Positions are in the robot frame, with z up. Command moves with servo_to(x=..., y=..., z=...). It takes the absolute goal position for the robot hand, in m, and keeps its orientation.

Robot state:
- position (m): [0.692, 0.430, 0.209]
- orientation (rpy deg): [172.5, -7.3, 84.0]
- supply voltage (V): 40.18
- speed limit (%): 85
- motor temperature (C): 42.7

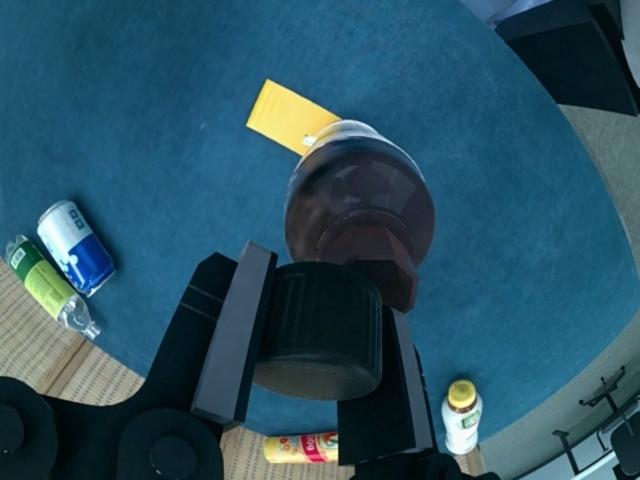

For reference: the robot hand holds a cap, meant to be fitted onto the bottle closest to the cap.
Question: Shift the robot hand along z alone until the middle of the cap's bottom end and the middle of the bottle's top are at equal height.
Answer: servo_to(x=0.692, y=0.430, z=0.204)
